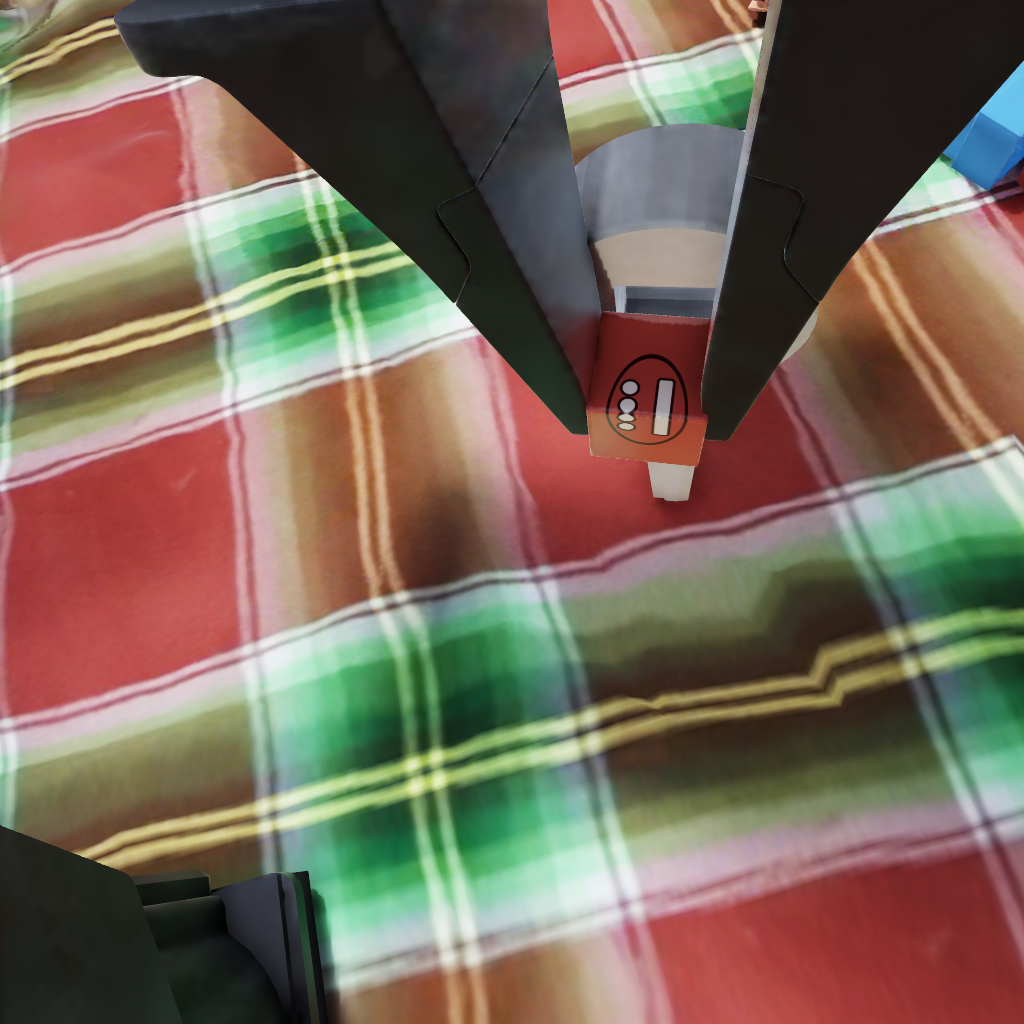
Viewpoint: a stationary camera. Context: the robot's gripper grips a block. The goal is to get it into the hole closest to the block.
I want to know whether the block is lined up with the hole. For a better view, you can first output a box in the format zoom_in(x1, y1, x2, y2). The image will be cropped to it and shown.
zoom_in(530, 220, 830, 520)
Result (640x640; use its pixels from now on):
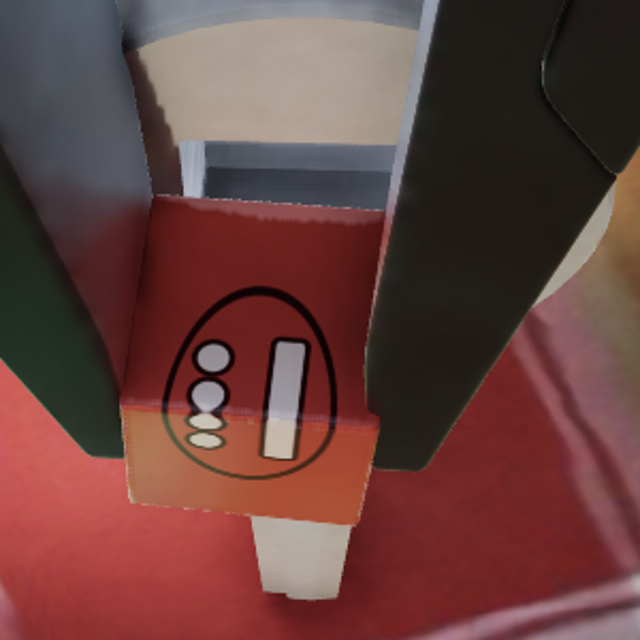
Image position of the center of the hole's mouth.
[303, 213]
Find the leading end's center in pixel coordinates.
[271, 263]
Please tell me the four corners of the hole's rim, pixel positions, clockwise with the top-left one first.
[178, 139], [435, 145], [418, 280], [191, 271]
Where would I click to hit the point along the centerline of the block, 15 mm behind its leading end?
[248, 441]
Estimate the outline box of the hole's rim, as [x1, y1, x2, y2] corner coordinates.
[178, 139, 435, 280]
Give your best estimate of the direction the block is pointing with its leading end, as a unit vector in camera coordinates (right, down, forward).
[0.17, -0.93, 0.32]
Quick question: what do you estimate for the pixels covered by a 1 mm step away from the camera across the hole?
7.5
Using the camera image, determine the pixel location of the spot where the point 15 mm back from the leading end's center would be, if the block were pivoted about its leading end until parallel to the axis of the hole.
[250, 440]
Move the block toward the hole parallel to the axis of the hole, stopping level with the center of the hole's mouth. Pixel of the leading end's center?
[278, 200]
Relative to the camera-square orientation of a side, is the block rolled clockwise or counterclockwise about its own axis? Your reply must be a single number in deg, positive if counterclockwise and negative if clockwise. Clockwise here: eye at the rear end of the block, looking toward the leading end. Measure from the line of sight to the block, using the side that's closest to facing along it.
2
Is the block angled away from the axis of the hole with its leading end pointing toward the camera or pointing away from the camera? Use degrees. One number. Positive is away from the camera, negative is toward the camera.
-1
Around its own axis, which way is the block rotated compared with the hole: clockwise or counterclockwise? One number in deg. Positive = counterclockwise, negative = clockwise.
-3
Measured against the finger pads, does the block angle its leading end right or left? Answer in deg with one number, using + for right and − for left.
0
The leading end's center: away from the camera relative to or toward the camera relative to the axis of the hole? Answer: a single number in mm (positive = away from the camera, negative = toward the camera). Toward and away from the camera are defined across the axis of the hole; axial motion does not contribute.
-1.5
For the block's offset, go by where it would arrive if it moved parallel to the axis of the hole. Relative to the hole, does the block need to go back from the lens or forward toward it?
Back from the lens, 1.5 mm.
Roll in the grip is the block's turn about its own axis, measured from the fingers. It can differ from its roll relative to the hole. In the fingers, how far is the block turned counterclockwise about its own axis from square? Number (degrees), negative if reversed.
-6
